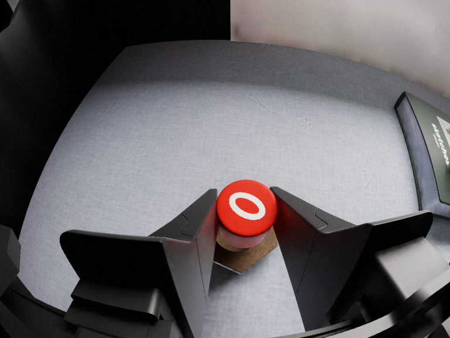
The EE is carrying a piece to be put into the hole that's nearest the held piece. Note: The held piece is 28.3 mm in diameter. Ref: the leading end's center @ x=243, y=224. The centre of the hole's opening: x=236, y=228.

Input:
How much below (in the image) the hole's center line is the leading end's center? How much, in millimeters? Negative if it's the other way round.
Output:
1

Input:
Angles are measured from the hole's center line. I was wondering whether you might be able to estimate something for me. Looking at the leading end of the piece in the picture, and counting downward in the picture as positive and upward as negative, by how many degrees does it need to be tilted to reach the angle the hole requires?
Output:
-2°
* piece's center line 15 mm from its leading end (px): x=245, y=216
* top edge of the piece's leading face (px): x=242, y=202
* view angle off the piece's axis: 17°
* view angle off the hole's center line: 14°
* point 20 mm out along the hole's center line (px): x=237, y=219
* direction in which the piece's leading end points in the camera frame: [0.03, 0.53, 0.85]

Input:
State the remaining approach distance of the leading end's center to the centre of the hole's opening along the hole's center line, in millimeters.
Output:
Unclear from nearly end-on: probably 0 to 14 mm. A look from the side would help.
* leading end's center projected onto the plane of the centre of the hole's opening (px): x=242, y=229
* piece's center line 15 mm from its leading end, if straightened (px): x=245, y=217
